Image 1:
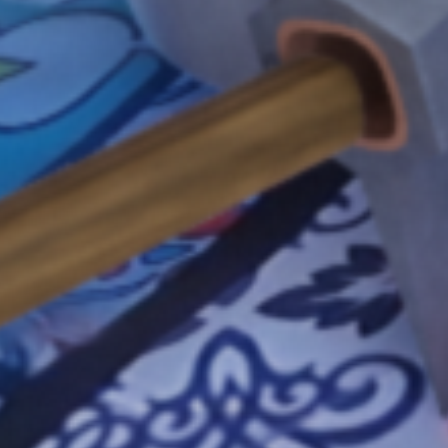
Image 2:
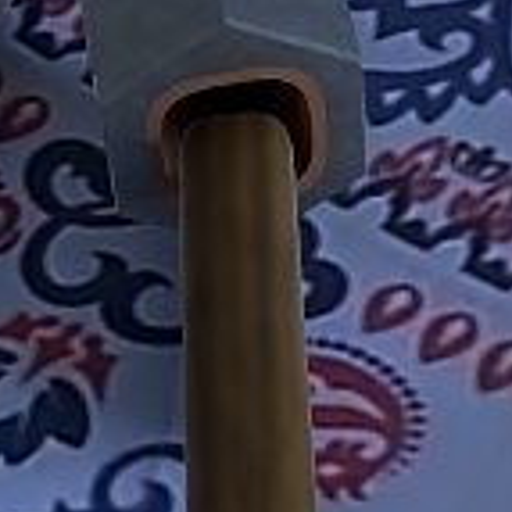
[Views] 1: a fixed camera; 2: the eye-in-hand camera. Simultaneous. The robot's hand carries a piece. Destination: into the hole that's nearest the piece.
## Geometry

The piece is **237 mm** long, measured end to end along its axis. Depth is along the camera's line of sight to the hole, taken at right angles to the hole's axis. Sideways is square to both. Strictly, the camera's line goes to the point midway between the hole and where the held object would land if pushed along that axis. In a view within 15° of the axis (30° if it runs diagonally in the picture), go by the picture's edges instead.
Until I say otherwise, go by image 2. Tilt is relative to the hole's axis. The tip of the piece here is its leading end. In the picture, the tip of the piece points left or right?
right

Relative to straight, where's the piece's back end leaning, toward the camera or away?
It's leaning toward the camera.
